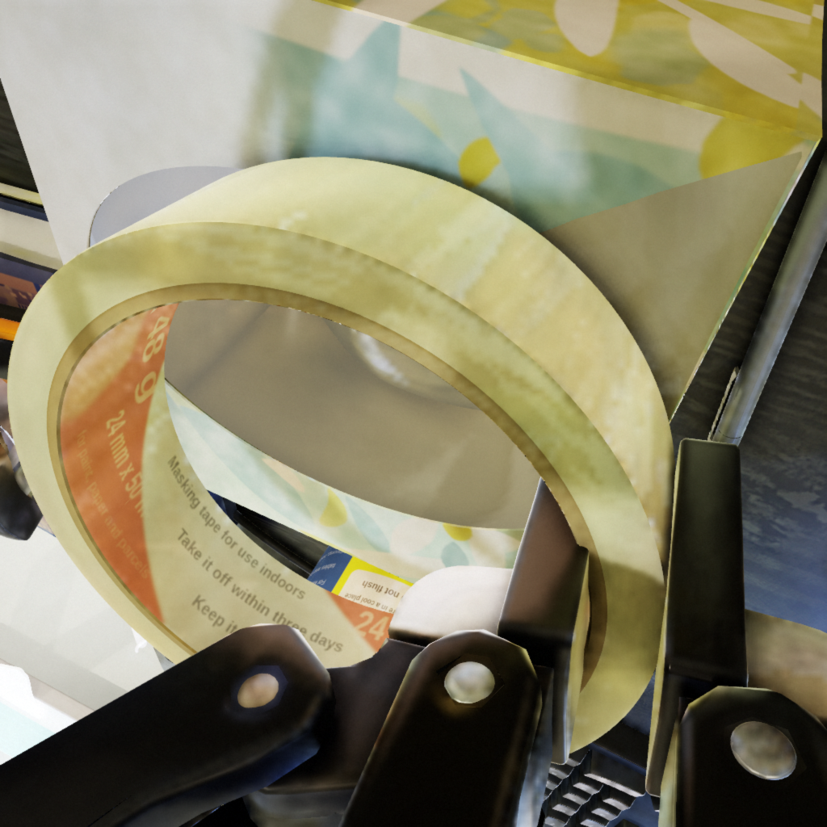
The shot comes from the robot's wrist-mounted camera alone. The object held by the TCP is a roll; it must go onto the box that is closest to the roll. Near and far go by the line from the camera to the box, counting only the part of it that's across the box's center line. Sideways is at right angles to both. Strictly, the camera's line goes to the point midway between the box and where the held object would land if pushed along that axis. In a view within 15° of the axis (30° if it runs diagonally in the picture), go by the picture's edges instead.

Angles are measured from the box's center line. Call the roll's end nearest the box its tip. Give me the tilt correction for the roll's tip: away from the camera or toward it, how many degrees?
Toward the camera, 10°

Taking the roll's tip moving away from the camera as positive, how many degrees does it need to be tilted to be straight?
-10°

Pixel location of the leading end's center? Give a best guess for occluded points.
[369, 453]

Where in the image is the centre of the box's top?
[318, 364]

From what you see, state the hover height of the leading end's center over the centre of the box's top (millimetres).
10.2 mm

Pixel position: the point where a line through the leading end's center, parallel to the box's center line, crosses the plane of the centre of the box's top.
[395, 412]

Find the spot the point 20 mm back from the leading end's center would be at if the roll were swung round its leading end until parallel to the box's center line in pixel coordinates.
[307, 547]

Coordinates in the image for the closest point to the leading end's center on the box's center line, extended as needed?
[287, 402]
